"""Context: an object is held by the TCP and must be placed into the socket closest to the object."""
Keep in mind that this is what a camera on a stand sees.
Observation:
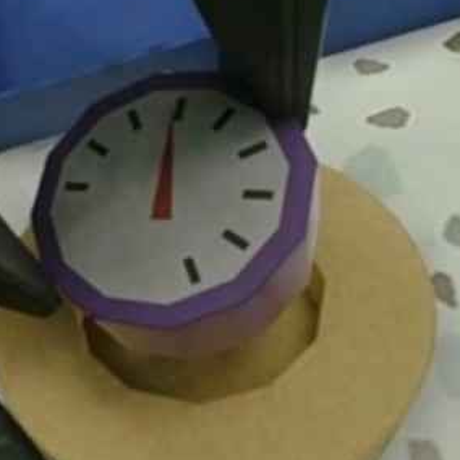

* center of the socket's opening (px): (193, 290)
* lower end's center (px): (185, 240)
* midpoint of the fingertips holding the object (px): (134, 165)
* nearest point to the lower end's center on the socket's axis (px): (189, 240)
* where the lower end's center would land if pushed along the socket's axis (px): (190, 290)
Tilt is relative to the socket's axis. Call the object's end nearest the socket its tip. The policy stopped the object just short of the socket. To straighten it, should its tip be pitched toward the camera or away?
Its tip should be pitched toward the camera.
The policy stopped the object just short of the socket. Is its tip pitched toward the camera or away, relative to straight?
Its tip is pitched away from the camera.
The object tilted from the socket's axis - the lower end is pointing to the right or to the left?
right
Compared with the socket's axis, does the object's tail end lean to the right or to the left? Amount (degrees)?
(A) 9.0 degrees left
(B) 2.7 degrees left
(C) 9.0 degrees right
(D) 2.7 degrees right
A
